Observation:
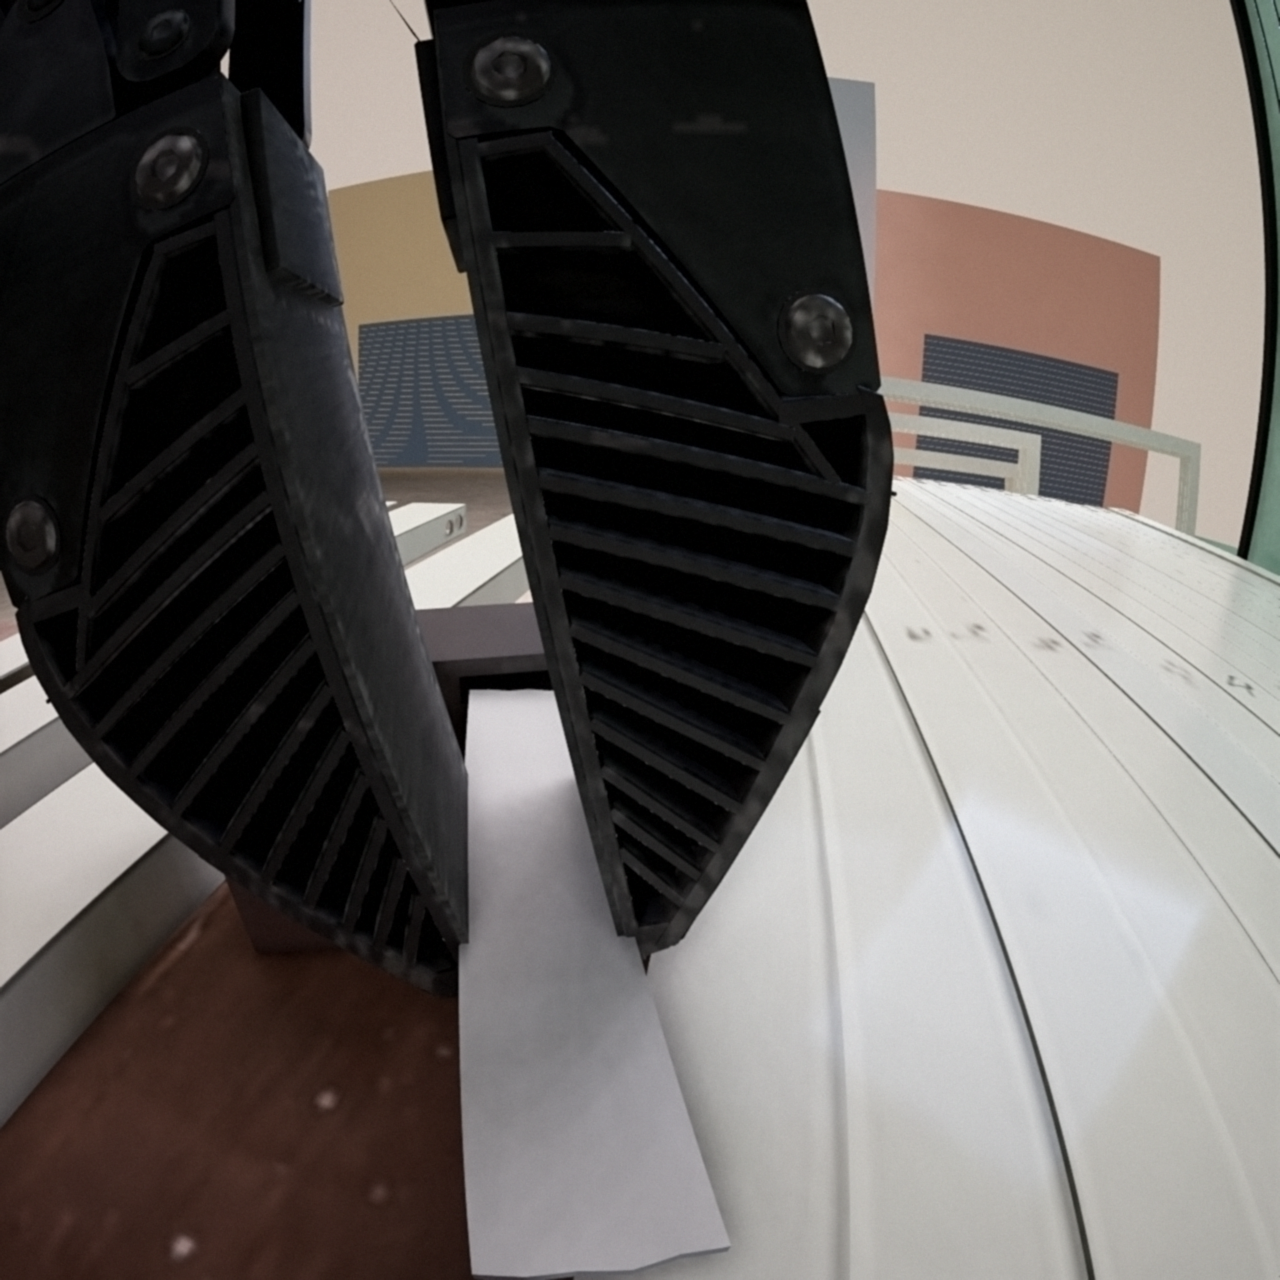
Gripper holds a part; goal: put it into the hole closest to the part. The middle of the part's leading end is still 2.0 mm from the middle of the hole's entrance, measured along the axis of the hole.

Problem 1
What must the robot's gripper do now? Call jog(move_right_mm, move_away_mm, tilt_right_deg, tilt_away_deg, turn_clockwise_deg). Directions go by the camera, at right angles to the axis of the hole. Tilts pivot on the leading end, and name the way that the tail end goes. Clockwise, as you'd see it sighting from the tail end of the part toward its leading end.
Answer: jog(0.2, -0.1, 4, 2, -3)
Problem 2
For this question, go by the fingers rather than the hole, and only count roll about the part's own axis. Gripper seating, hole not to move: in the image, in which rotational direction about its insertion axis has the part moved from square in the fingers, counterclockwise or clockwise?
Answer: Clockwise
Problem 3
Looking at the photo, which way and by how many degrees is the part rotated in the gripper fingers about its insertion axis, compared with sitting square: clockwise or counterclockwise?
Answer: clockwise, 14°
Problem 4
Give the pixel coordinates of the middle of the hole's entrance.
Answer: [519, 686]
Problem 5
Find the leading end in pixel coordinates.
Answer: [519, 692]
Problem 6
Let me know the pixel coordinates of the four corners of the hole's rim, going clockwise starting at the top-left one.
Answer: [458, 676], [577, 667], [577, 694], [460, 704]
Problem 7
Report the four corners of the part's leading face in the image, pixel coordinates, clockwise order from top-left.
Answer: [469, 689], [568, 689], [567, 696], [470, 696]
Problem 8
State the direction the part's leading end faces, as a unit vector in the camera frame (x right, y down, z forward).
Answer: [-0.20, -0.35, 0.92]
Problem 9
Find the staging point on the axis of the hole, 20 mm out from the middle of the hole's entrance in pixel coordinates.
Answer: [538, 756]
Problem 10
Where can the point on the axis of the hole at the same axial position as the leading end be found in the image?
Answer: [520, 692]
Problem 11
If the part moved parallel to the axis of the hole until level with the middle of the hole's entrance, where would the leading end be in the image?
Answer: [517, 687]
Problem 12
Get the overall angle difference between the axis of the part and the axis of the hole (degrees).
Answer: 4 degrees
